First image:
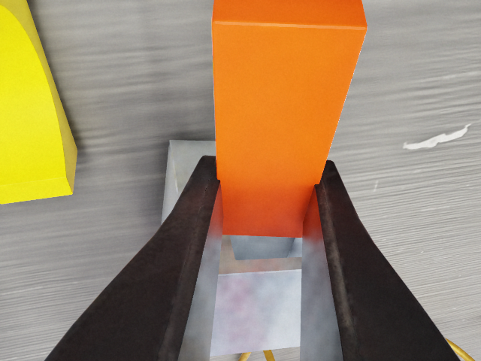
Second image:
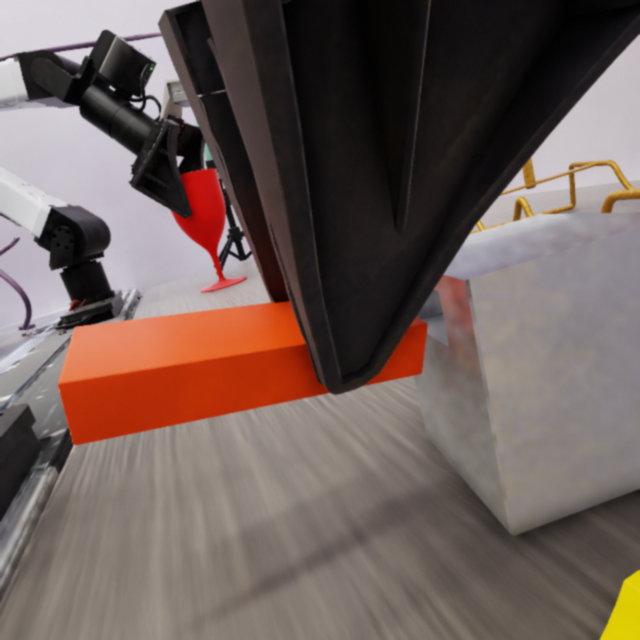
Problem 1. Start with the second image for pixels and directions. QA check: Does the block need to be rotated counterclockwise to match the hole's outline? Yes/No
Yes
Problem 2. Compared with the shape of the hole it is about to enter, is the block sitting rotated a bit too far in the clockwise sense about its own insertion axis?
Yes
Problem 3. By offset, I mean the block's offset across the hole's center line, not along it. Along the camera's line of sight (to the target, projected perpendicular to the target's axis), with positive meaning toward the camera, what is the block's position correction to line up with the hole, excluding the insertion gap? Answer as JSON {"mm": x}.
{"mm": -4.5}
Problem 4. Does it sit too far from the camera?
No.
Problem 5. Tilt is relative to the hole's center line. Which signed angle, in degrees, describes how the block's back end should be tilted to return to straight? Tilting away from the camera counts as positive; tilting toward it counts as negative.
+14.8°
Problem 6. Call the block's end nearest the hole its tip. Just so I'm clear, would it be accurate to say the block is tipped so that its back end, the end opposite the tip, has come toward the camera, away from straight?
Yes
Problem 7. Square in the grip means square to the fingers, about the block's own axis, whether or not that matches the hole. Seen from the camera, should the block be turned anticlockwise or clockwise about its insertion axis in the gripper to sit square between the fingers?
Clockwise
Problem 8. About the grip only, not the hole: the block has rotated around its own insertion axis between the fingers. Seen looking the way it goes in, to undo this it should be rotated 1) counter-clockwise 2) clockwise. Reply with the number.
2
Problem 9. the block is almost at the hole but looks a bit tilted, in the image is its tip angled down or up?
its tip is angled down.
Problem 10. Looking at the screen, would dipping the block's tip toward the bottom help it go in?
No
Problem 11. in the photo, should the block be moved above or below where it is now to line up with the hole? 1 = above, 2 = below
1
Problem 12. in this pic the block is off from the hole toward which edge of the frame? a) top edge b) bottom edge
b
